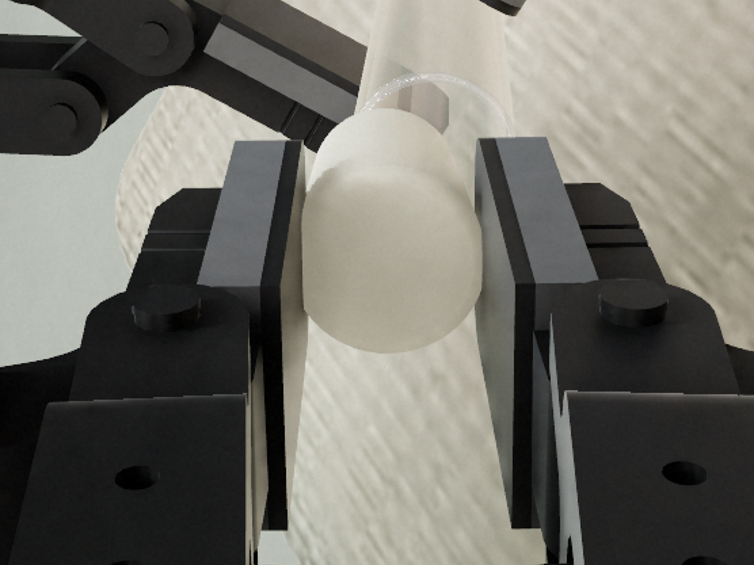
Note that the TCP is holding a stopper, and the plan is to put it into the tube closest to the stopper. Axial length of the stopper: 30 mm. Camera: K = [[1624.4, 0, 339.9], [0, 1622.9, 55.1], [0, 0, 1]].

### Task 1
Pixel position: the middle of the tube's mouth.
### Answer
(432, 154)
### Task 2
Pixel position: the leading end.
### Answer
(384, 174)
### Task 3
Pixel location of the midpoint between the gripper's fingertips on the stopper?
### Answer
(392, 257)
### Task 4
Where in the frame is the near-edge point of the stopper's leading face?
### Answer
(390, 105)
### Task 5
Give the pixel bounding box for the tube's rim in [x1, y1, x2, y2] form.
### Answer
[358, 84, 506, 224]
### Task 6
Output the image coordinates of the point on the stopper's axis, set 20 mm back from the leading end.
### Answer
(386, 231)
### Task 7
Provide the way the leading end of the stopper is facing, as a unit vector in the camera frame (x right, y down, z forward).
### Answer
[0.01, -0.22, 0.98]
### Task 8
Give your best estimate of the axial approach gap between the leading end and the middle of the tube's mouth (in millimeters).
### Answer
7.0
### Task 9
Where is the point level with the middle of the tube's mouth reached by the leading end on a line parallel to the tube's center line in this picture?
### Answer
(387, 154)
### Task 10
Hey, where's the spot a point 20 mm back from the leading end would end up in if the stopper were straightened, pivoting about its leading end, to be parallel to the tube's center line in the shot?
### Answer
(375, 240)
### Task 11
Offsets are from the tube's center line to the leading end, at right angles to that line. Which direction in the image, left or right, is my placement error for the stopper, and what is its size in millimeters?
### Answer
Left, 5.3 mm
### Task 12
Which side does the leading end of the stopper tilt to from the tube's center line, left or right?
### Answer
Left
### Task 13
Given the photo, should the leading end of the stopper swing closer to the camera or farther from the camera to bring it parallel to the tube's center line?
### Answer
Closer
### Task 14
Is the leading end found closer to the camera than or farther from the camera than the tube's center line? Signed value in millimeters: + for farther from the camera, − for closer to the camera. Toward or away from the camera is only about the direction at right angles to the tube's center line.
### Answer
0.5
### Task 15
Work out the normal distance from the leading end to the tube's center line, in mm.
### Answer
5.3
